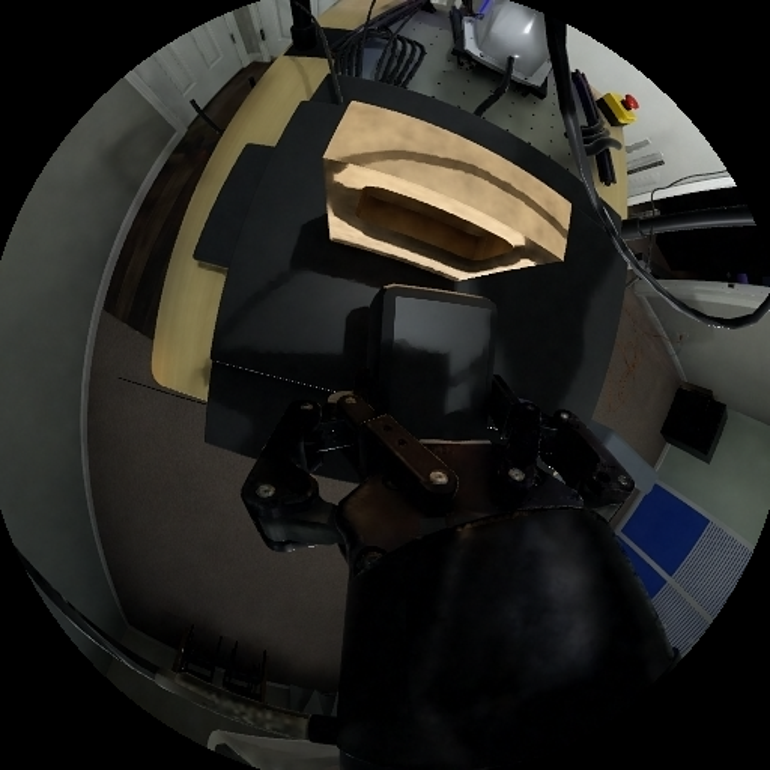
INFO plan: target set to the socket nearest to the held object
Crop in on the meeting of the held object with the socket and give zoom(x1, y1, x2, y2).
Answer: zoom(300, 90, 670, 460)
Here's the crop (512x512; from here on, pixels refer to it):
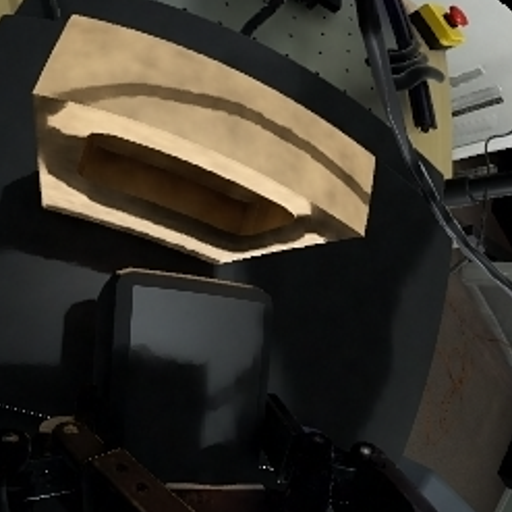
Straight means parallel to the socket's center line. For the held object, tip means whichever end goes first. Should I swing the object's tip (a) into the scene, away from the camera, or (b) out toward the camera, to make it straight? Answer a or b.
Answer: b
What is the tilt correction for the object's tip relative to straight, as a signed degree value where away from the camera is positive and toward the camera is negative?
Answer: -3°
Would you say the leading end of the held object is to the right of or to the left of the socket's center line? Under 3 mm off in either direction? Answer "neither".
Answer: right
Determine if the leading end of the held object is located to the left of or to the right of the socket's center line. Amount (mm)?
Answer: 11 mm right
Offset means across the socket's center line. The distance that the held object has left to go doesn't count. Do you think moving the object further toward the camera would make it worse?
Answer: No
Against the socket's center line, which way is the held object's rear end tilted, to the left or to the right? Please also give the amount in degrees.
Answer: 13 degrees right
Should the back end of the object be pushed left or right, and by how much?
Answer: Left, 13°
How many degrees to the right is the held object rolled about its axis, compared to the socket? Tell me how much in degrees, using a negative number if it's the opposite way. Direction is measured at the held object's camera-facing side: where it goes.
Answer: 0
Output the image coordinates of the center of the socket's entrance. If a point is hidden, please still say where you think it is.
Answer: [181, 190]
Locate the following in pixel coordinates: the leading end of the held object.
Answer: [184, 282]
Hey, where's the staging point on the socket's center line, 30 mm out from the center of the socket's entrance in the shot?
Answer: [158, 267]
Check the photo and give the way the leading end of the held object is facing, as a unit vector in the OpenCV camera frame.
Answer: [0.06, -0.99, -0.14]
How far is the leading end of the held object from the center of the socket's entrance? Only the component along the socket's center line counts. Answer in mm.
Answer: 26 mm
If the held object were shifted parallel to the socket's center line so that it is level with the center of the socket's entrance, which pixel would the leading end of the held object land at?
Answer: [199, 229]
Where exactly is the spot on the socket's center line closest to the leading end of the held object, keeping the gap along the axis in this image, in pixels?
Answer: [161, 256]
